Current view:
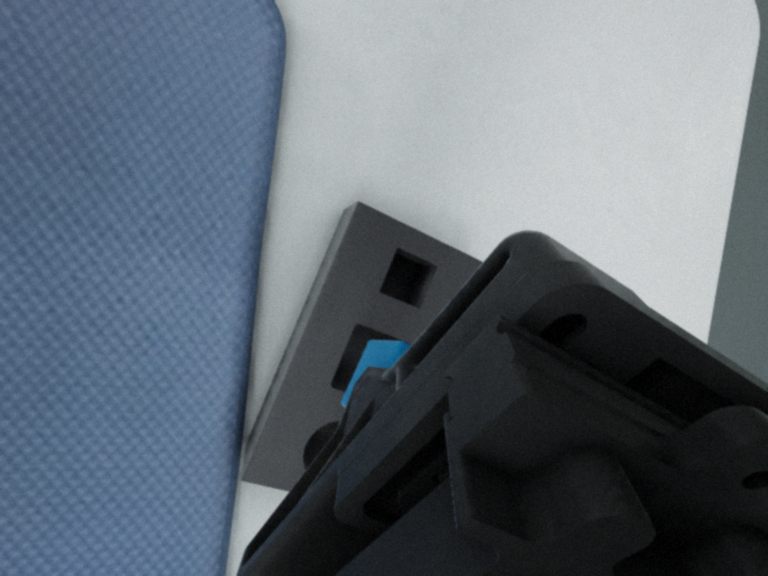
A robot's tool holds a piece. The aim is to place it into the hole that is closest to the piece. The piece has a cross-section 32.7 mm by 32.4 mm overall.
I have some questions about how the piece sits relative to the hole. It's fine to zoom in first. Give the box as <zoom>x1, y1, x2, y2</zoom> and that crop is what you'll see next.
<zoom>220, 270, 420, 470</zoom>
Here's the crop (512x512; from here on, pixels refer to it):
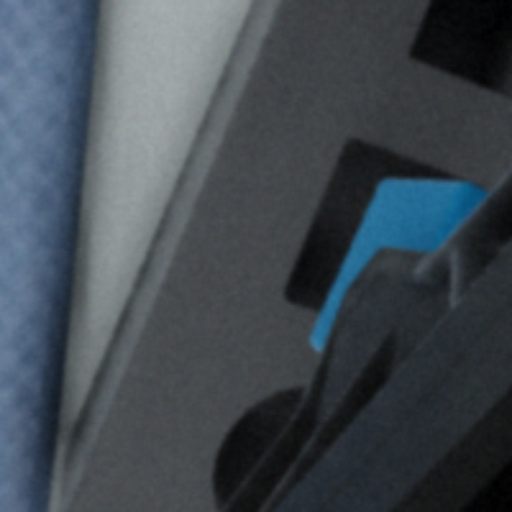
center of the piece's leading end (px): (423, 294)
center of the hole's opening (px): (393, 244)
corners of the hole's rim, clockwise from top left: (348, 134), (499, 193), (436, 349), (280, 299)
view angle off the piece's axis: 21°
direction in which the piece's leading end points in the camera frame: [-0.33, 0.13, 0.93]
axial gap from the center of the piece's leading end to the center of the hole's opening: 38.5 mm
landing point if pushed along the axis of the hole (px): (372, 238)
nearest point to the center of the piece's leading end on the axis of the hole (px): (448, 302)
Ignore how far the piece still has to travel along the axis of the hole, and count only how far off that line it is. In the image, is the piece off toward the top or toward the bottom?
Top
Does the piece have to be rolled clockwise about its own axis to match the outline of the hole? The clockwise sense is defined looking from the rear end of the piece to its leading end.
no
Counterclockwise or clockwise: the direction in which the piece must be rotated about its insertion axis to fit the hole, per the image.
counterclockwise
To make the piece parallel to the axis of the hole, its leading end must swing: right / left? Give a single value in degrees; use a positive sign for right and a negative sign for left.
+3
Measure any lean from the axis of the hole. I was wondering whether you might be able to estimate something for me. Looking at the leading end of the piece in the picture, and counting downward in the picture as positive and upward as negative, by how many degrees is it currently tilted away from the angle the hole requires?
+12°
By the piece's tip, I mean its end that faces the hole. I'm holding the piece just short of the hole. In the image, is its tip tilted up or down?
Down
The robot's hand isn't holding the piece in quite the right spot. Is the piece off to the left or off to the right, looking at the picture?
It's off to the left.
